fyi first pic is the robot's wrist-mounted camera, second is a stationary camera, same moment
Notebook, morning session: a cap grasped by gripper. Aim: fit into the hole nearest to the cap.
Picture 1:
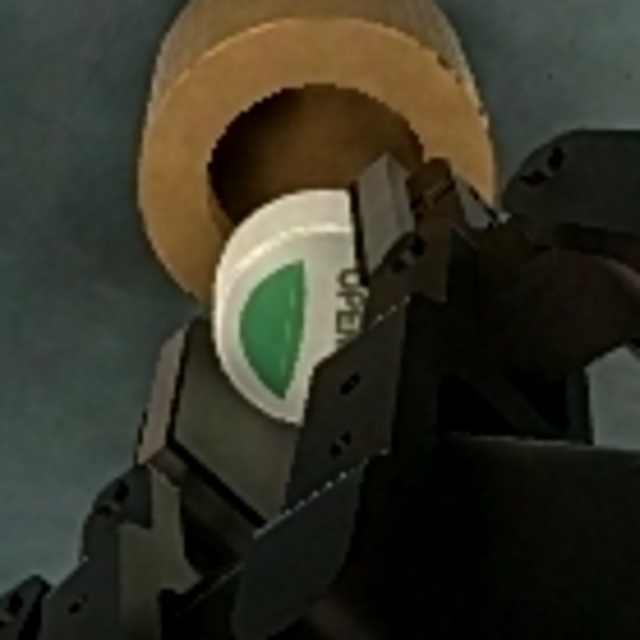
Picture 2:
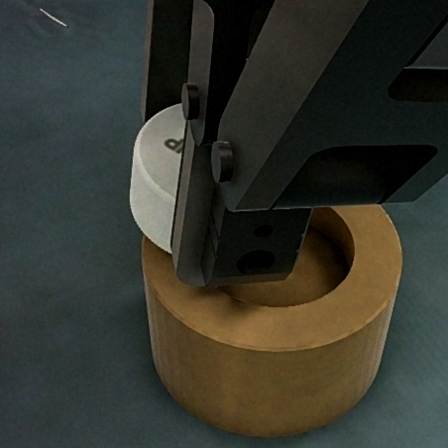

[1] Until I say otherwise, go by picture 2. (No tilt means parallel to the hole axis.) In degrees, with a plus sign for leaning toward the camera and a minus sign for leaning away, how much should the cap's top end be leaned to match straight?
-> -3°
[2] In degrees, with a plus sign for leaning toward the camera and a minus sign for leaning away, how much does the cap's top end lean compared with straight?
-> +3°
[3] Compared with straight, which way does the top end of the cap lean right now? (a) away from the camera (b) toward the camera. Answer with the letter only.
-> b
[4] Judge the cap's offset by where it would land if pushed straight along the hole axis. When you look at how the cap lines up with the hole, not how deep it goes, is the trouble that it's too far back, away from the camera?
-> Yes
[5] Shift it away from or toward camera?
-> Toward
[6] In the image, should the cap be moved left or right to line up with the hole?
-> Right
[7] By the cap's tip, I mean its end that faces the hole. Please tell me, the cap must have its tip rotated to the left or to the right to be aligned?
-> To the right.
